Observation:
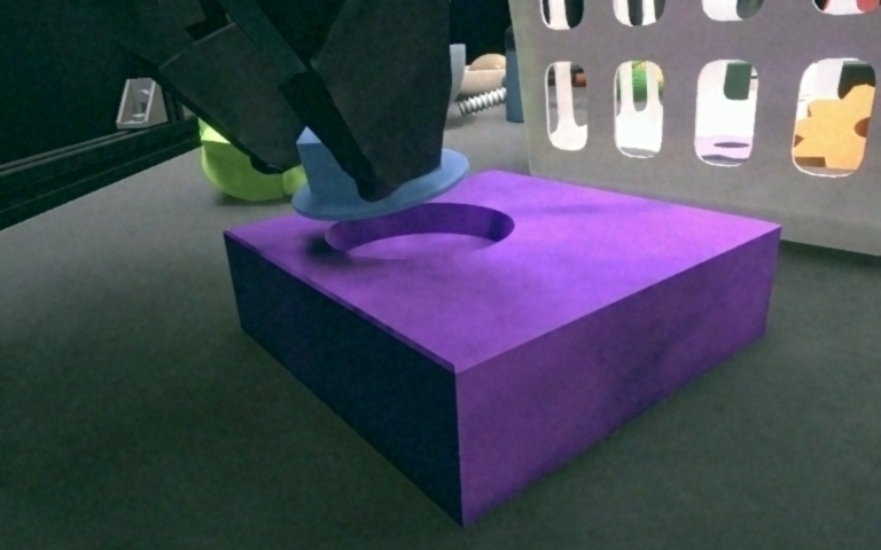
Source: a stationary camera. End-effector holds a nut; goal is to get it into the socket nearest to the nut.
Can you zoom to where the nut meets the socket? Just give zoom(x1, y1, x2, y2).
zoom(60, 20, 590, 550)
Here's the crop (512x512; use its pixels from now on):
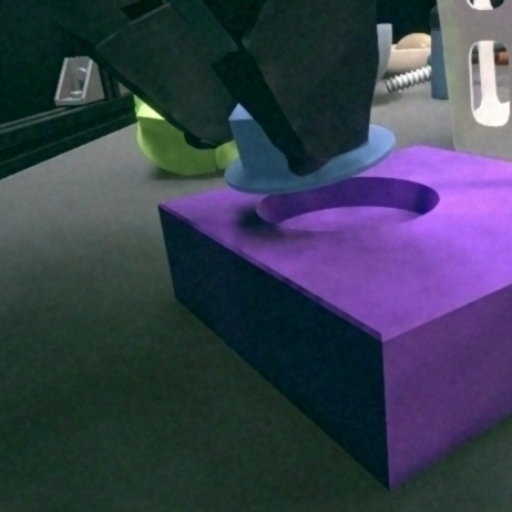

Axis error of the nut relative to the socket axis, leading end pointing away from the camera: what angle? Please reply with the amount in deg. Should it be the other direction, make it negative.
6

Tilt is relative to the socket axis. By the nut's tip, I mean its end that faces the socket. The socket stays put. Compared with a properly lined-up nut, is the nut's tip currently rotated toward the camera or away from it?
The tip is rotated 6° away from the camera.

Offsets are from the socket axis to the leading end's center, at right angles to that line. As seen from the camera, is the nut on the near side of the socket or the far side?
near

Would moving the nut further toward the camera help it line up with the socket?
No

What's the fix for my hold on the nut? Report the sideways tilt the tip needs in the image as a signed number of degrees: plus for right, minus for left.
-8°

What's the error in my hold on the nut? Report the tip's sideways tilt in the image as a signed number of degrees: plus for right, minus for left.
8°
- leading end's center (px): (311, 160)
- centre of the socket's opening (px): (348, 200)
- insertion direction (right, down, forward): [0.05, 0.93, 0.37]
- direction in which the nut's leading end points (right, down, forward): [0.19, 0.87, 0.46]
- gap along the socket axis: 10.5 mm
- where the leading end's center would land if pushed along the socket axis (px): (315, 210)
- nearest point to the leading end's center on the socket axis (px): (344, 151)
